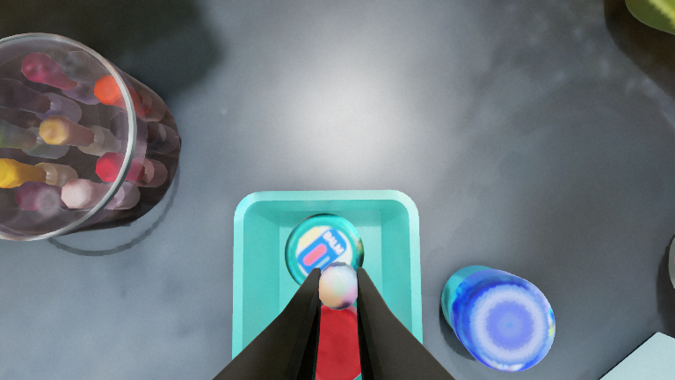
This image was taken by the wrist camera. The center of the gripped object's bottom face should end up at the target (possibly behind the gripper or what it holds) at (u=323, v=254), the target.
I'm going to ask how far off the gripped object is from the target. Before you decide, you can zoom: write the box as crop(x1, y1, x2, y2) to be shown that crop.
crop(230, 130, 480, 380)
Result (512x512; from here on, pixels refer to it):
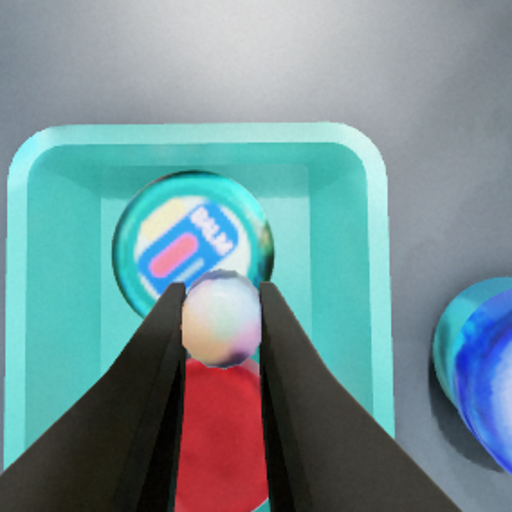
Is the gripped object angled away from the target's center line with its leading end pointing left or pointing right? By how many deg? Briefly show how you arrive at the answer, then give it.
Leading end at (222, 307)
10 mm back along its center line: (221, 324)
If it were straight, that would be at (222, 323)
The difference has a component of 0.9 px left
At about 5.13 px/mm, that's 0.9 / 5.13 = 0.2 mm
Its tail end leans asin(0.2 / 10) = 1° that way, so its leading end points right
=> Right, 1 degree
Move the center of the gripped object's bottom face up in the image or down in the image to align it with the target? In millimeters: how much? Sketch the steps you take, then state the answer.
Leading end at (222, 307), target at (192, 255)
Gap along the axis ≈ 0.4 mm
Pushed straight on, it lands at (222, 307)
Its miss has a component of 52.3 px down in the image
Scale that way ≈ 4.71 px/mm
Offset = 52.3 / 4.71 = 11.1 mm
=> Up, 11.1 mm
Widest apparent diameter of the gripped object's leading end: 80 px
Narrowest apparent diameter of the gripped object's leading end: 77 px
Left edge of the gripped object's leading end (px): (183, 307)
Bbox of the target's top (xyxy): [111, 174, 272, 337]
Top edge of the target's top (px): (192, 173)
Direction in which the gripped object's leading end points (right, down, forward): [0.03, 0.04, 1.00]
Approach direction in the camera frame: [0.01, 0.06, 1.00]
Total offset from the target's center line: 12.9 mm
